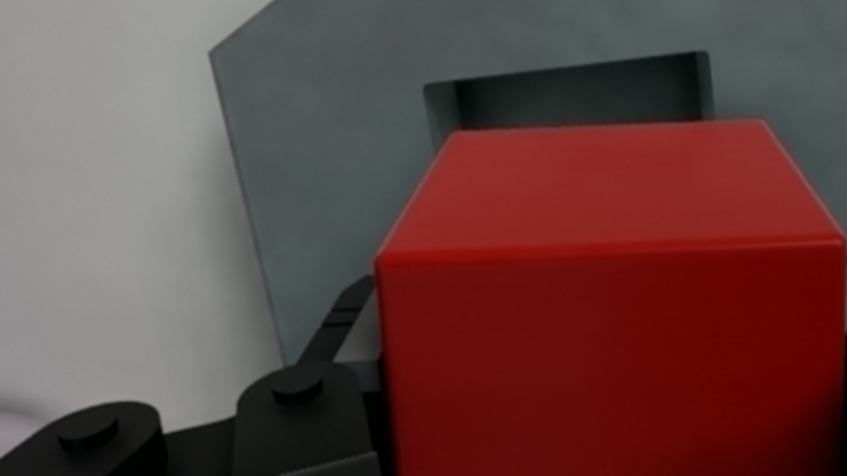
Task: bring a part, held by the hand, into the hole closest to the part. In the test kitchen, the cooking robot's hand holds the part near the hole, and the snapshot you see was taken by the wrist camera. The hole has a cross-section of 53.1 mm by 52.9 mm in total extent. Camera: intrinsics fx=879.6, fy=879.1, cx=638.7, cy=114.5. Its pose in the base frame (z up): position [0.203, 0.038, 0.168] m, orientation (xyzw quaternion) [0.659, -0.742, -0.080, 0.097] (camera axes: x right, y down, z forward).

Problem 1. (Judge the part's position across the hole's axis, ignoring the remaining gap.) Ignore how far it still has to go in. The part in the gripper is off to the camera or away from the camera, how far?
Away from the camera, 3.0 mm.
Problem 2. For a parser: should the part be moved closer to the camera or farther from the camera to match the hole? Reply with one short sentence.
It should be moved closer to the camera.
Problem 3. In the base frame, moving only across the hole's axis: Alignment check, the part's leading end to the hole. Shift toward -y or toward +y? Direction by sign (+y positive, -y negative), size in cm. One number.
+0.51
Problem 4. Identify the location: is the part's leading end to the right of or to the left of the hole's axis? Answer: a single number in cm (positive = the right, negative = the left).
+0.56
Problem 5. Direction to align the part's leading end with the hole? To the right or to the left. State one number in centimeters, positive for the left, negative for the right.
+0.56
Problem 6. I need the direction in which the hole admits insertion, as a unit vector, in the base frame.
[0.00, 0.00, -1.00]
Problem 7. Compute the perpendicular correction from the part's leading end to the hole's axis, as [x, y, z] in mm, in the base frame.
[3.8, 5.1, 0.0]
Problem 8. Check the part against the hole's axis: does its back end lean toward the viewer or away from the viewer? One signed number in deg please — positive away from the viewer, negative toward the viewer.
0
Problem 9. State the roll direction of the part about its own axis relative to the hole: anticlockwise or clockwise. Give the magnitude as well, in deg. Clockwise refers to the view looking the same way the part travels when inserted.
5 degrees clockwise
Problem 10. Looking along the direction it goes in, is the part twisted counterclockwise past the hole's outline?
No.
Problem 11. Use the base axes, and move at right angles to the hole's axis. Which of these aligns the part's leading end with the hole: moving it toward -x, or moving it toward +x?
+x
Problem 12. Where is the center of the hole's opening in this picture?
(583, 201)
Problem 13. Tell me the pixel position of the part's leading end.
(614, 269)
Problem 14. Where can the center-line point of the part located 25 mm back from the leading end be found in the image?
(616, 344)
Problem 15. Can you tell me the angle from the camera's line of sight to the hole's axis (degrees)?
20
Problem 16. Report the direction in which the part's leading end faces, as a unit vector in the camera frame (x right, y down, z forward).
[-0.04, -0.25, 0.97]
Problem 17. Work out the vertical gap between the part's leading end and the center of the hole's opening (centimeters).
2.42
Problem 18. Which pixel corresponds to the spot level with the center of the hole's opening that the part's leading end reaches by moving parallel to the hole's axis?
(612, 216)
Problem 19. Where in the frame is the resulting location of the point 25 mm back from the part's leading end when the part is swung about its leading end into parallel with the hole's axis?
(616, 344)
